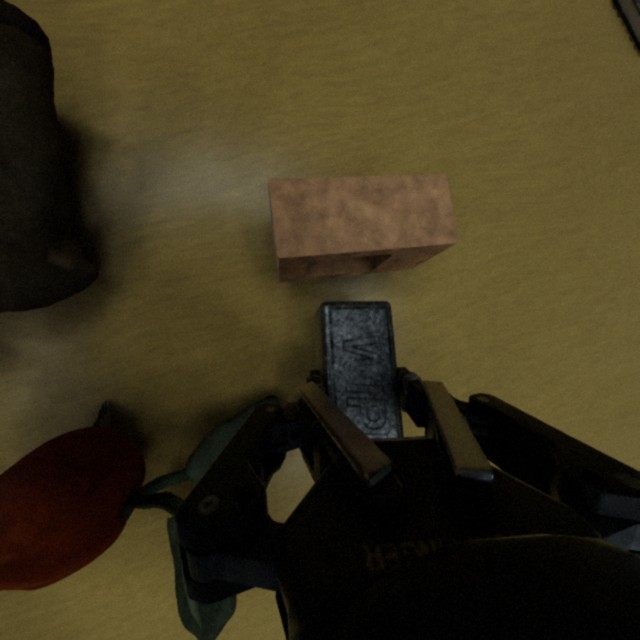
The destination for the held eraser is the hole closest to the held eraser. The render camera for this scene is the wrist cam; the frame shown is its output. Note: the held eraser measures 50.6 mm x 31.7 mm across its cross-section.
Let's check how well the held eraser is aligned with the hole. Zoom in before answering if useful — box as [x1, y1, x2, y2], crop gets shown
[170, 190, 470, 490]
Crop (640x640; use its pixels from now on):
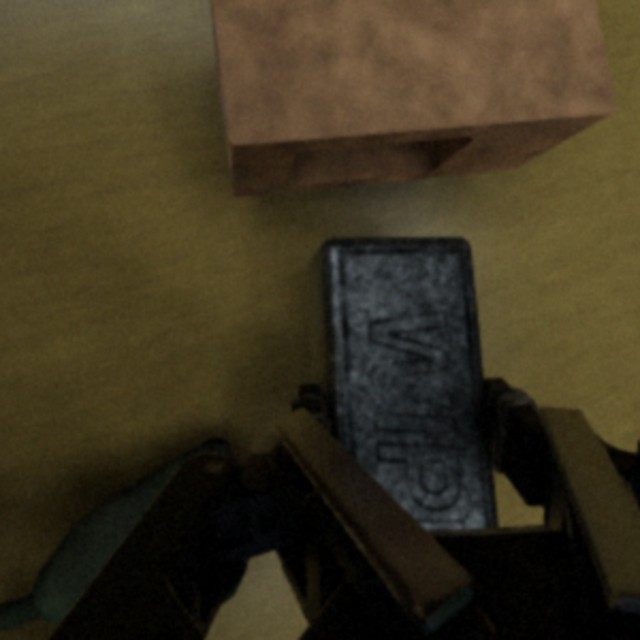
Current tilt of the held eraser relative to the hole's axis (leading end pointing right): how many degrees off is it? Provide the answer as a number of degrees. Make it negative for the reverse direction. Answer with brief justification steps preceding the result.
Leading end at (384, 245)
50 mm back along its center line: (395, 393)
If it were straight, that would be at (407, 391)
The difference has a component of 12.0 px left
At about 3.03 px/mm, that's 12.0 / 3.03 = 4.0 mm
Its tail end leans asin(4.0 / 50) = 5° that way, so its leading end points right
=> 5
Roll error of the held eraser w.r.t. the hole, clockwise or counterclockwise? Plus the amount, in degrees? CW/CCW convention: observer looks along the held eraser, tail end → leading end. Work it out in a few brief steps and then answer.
Across its leading end, its midline runs from (316, 246) to (449, 244)
Matched to the hole, that would run from (315, 246) to (450, 244)
So it's rolled about 2° clockwise
=> Clockwise, 2°
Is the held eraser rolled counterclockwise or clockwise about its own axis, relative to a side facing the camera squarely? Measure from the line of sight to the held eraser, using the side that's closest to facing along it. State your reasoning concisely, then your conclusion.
Across its leading end, its midline runs from (316, 246) to (449, 244)
Square to the camera, that would run from (315, 250) to (456, 239)
So it's rolled about 19° clockwise
=> Clockwise
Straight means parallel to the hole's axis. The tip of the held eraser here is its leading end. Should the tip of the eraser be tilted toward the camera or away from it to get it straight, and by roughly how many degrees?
Toward the camera, 5°
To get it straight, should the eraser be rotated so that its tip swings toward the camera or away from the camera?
Toward the camera
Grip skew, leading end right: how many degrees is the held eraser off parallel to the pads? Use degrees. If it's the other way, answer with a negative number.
-1
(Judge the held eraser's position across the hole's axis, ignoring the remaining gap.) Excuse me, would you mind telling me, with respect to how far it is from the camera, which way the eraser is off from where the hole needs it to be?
Too far from the camera
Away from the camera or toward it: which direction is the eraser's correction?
Toward the camera.
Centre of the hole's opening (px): (372, 163)
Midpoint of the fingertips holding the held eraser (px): (395, 405)
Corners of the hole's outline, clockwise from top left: (294, 152), (478, 135), (432, 172), (282, 187)
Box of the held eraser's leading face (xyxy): [308, 234, 469, 255]
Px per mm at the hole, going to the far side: 0.9
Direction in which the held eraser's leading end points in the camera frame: [-0.05, -0.99, 0.15]
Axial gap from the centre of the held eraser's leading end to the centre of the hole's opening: 22.9 mm
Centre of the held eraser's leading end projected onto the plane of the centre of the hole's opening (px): (374, 180)
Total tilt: 7°
